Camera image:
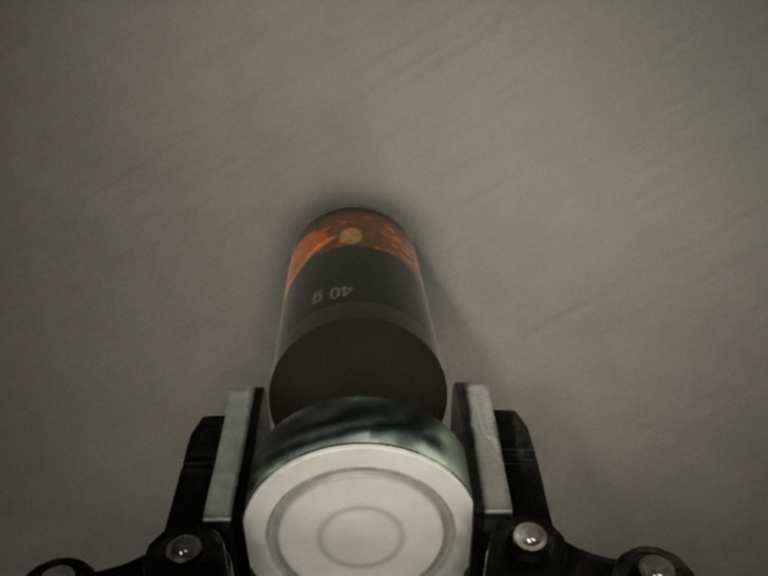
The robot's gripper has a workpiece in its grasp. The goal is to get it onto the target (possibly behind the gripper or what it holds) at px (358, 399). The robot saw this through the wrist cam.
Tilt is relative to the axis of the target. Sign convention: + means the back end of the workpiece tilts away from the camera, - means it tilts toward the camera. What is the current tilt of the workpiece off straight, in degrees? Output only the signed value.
+8
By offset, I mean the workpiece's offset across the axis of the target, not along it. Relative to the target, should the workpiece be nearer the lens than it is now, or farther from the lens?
Farther
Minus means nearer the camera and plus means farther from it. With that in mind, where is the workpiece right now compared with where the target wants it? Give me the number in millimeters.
-3.5 mm
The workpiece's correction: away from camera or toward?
Away from the camera.
